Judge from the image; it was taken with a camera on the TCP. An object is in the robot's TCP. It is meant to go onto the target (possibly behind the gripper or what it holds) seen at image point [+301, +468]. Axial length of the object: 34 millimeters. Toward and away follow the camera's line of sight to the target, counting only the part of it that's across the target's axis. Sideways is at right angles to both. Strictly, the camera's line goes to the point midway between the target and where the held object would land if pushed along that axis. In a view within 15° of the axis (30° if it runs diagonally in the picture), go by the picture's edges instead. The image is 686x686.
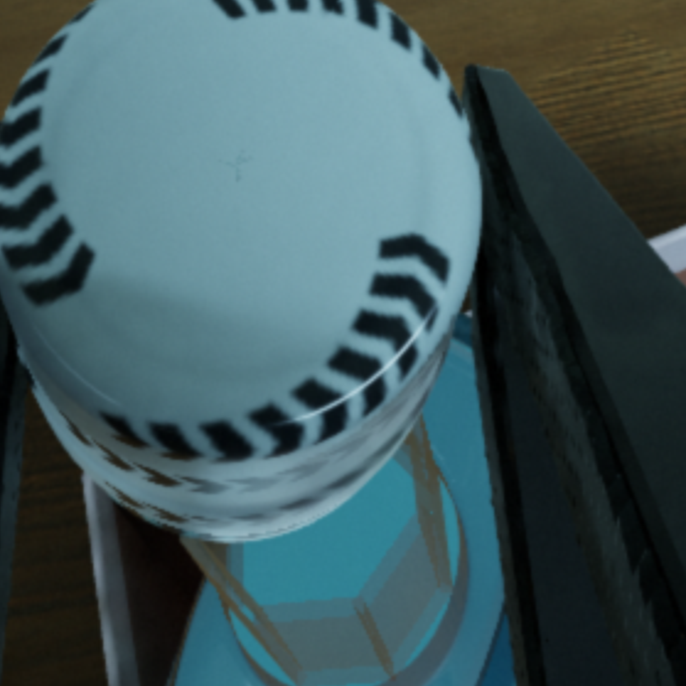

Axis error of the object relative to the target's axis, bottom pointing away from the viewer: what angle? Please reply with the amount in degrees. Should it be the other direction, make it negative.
14
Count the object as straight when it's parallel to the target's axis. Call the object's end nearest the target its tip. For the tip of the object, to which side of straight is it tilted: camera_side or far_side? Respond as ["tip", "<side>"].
["tip", "far_side"]
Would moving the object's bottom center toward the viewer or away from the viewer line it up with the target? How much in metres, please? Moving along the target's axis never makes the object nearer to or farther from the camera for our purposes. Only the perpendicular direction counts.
0.0021 m toward
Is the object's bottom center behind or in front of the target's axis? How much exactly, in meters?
0.0021 m behind
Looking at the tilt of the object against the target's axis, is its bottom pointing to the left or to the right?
left
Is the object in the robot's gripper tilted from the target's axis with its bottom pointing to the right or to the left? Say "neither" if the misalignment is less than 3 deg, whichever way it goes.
left
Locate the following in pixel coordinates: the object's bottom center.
[234, 310]
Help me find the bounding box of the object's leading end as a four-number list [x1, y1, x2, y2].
[40, 123, 424, 543]
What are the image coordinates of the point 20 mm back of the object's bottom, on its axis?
[235, 234]
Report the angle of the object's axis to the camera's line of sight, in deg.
14
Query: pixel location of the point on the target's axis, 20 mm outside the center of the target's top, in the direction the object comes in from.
[264, 387]
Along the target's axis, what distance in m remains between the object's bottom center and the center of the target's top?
0.0307 m
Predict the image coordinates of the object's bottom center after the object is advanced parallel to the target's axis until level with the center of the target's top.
[296, 445]
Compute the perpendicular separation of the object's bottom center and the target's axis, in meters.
0.0022
